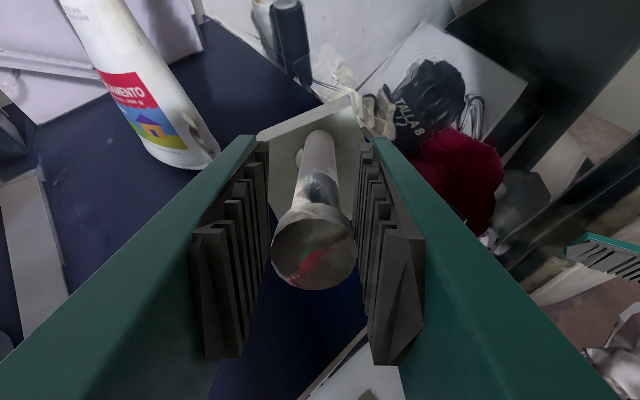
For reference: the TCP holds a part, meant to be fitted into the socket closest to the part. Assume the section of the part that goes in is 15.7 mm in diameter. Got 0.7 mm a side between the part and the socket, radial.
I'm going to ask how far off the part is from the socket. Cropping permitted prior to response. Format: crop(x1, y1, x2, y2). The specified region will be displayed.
crop(260, 90, 370, 200)
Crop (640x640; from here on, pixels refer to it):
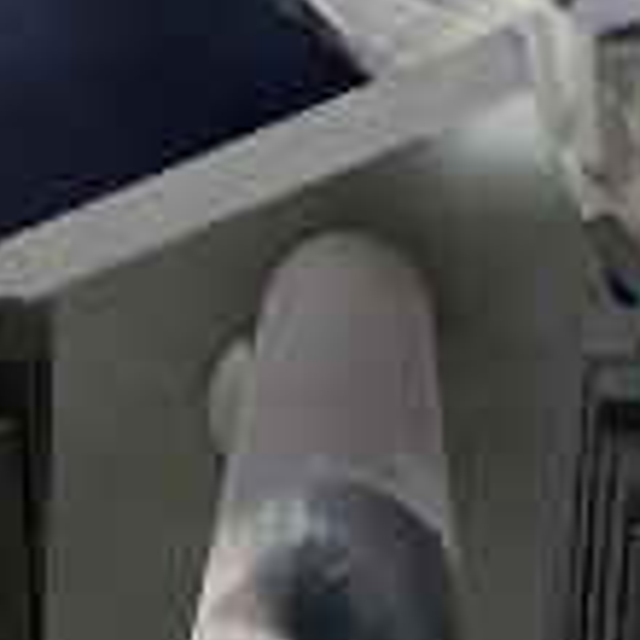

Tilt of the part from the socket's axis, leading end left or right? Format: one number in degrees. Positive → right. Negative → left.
-1

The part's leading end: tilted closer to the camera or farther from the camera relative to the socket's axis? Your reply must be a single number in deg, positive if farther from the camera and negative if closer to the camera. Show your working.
Leading end at x=347, y=314
50 mm back along its center line: x=336, y=500
If it were straight, that would be at x=330, y=484
The difference has a component of 15.6 px farther from the camera
At about 13.33 px/mm, that's 15.6 / 13.33 = 1.2 mm
Its tail end leans asin(1.2 / 50) = 1° that way, so its leading end points closer to the camera
=> -1

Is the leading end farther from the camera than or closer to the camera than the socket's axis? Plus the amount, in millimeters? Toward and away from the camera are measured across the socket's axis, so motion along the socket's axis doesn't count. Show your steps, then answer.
Leading end at x=347, y=314, socket at x=294, y=408
Gap along the axis ≈ 2.0 mm
Pushed straight in, it lands at x=347, y=309
Its miss has a component of 105.8 px closer to the camera
Scale that way ≈ 9.95 px/mm
Offset = 105.8 / 9.95 = 10.6 mm
=> 10.6 mm closer
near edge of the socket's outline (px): x=305, y=323
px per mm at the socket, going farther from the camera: 9.7
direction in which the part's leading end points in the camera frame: [0.01, -0.43, 0.90]
